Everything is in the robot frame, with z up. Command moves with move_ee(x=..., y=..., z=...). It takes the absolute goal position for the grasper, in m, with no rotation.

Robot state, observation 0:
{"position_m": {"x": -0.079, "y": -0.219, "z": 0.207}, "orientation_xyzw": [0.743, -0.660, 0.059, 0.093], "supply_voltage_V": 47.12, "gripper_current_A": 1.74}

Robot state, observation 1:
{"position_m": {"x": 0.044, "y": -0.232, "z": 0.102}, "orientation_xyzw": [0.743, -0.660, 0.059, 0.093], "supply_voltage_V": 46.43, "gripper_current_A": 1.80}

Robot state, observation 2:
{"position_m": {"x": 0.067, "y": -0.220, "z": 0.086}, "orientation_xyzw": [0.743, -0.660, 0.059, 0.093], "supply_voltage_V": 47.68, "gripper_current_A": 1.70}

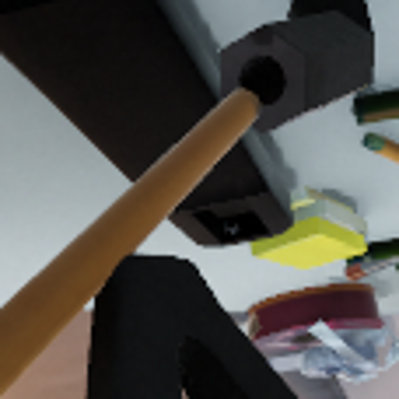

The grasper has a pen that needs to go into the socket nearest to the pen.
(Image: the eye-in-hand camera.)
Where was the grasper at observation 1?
{"x": 0.044, "y": -0.232, "z": 0.102}
